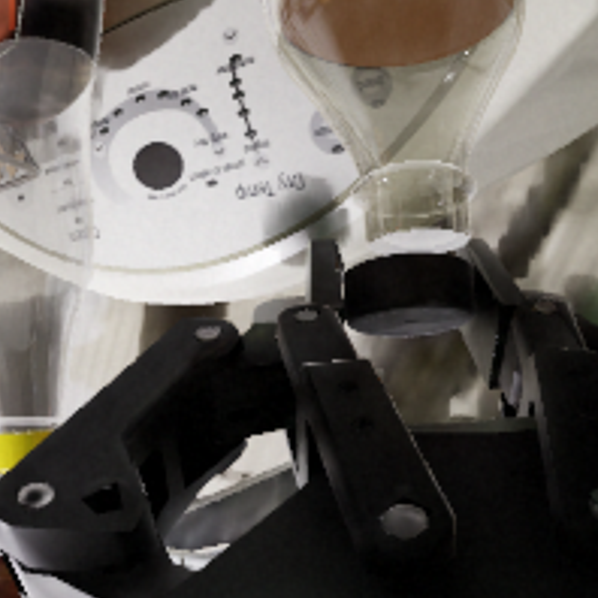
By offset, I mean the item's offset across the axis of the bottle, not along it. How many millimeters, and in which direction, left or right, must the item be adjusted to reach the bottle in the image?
3.1 mm, right

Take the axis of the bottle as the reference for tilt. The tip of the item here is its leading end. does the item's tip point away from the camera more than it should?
yes

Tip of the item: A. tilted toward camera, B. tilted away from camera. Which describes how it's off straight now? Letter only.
B

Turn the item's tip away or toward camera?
toward
